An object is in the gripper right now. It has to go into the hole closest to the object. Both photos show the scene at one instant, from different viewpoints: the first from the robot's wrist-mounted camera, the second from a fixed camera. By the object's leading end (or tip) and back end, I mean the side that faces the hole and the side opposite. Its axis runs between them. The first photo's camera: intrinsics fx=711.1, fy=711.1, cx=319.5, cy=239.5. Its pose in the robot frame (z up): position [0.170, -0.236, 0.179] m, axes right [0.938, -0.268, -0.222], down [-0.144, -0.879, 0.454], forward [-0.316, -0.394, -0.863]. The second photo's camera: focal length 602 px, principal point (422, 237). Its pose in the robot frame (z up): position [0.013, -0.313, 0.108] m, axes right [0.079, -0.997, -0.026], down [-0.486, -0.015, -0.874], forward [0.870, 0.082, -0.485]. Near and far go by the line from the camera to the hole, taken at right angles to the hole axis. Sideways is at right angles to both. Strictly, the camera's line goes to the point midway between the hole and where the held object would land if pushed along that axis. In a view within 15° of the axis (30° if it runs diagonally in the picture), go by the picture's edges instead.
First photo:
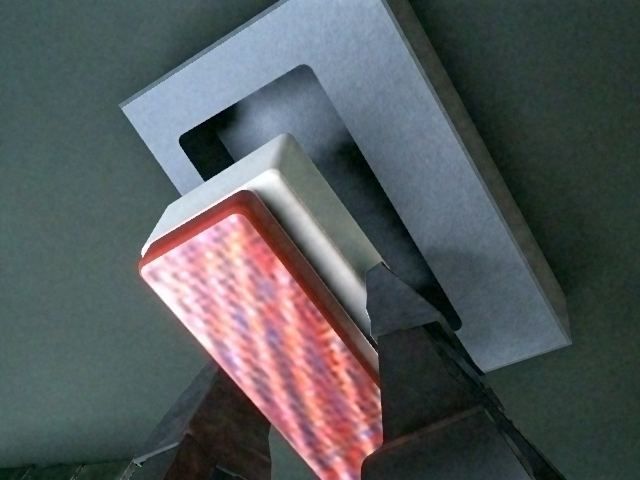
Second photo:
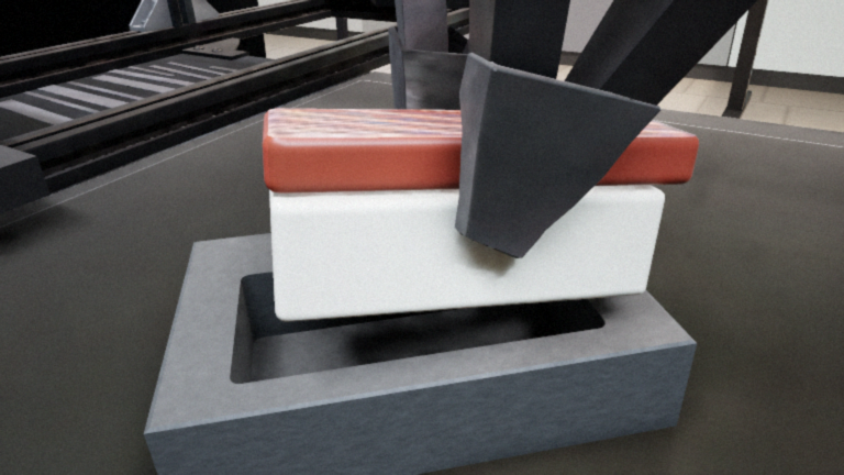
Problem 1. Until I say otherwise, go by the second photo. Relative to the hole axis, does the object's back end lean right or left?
right
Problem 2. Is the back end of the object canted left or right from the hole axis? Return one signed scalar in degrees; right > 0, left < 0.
+4
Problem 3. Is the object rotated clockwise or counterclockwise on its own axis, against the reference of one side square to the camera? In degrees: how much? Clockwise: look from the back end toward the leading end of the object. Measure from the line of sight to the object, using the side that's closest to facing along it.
18° counterclockwise
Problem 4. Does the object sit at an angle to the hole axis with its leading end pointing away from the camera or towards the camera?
towards
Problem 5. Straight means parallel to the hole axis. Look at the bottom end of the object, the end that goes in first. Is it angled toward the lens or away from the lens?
toward
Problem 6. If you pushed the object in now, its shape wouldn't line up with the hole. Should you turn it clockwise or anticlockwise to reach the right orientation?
Turn it clockwise.
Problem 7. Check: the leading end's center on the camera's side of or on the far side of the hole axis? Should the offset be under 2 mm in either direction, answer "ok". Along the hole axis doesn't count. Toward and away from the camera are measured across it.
camera's side
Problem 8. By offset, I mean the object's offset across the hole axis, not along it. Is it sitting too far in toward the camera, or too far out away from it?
Too far in toward the camera
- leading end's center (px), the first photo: (317, 285)
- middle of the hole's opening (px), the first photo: (322, 234)
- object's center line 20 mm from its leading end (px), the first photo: (308, 338)
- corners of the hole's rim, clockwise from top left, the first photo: (175, 138), (306, 60), (465, 327), (335, 374)
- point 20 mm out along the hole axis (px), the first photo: (302, 277)
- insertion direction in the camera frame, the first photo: [0.22, -0.45, 0.86]
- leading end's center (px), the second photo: (450, 269)
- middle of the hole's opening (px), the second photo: (410, 299)
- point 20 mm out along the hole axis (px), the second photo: (407, 215)
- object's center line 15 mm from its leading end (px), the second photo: (455, 199)
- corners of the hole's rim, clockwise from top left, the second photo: (241, 275), (539, 237), (609, 326), (228, 385)
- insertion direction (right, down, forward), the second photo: [0.03, 0.87, 0.49]
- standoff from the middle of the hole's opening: 0.87 cm
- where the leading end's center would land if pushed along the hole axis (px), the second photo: (450, 305)
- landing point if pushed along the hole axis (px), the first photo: (325, 266)
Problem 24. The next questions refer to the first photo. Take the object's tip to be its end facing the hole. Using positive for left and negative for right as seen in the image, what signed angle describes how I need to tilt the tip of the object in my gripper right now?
-8°
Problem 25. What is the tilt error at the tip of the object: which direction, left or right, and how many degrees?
Left, 8°
